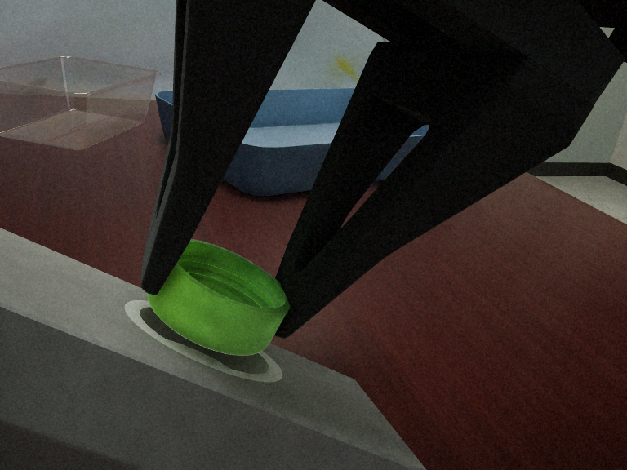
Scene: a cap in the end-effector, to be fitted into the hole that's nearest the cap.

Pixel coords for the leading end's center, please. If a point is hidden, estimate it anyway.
(207, 319)

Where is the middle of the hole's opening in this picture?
(206, 339)

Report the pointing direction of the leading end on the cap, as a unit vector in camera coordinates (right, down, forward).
[-0.47, 0.85, 0.23]

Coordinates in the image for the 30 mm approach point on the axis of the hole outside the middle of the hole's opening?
(263, 222)

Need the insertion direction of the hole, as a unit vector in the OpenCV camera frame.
[-0.44, 0.90, 0.01]

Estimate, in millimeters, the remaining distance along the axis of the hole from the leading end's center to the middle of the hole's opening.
4.0 mm

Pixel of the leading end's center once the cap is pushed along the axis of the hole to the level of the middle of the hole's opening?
(199, 334)

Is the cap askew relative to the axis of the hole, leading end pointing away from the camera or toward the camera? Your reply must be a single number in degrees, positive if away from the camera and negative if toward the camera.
+12

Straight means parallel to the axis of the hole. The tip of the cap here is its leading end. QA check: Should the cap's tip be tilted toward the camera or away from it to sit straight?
The tip should be tilted 12° toward the camera.

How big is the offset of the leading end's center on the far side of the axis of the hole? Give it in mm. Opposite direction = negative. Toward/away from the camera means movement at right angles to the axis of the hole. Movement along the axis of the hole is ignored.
+1.3
